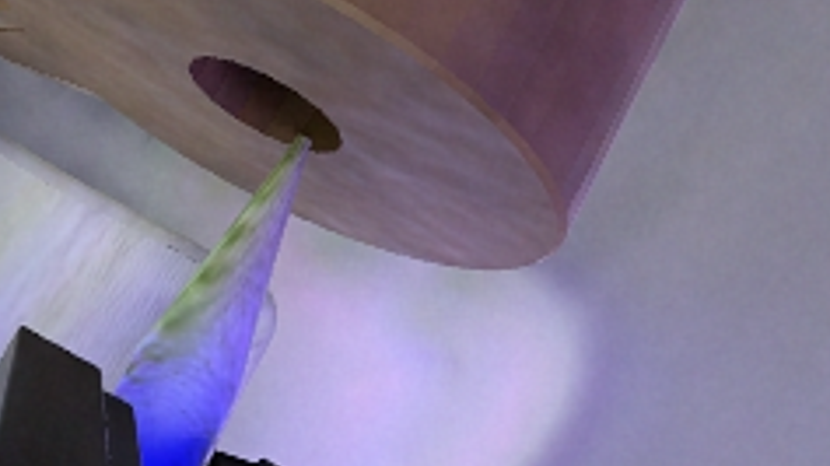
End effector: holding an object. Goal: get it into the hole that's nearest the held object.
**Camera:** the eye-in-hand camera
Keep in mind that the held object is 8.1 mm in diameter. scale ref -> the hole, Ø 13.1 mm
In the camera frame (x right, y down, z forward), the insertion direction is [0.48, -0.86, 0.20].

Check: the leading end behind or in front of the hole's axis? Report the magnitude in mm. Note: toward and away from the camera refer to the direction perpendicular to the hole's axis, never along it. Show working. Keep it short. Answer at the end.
Leading end at (304, 139), hole at (264, 105)
Gap along the axis ≈ 0.9 mm
Pushed straight in, it lands at (310, 128)
Its miss has a component of 1.7 px toward the viewer
Scale that way ≈ 4.1 px/mm
Offset = 1.7 / 4.1 = 0.4 mm
=> In front, 0.4 mm
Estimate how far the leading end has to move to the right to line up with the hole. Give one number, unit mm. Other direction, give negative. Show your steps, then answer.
Leading end at (304, 139), hole at (264, 105)
Gap along the axis ≈ 0.9 mm
Pushed straight in, it lands at (310, 128)
Its miss has a component of 50.7 px to the right
Scale that way ≈ 13.1 px/mm
Offset = 50.7 / 13.1 = 3.9 mm
=> -3.9
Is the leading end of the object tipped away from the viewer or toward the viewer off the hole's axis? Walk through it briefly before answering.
Leading end at (304, 139)
20 mm back along its center line: (188, 367)
If it were straight, that would be at (179, 366)
The difference has a component of 2.5 px toward the viewer
At about 2.32 px/mm, that's 2.5 / 2.32 = 1.1 mm
Its rear end leans asin(1.1 / 20) = 3° that way, so its leading end points away from the viewer
=> Away
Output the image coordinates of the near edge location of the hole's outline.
(277, 80)
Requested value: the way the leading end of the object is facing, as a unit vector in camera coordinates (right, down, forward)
[0.44, -0.86, 0.26]
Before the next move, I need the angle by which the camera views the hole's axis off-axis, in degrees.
72°
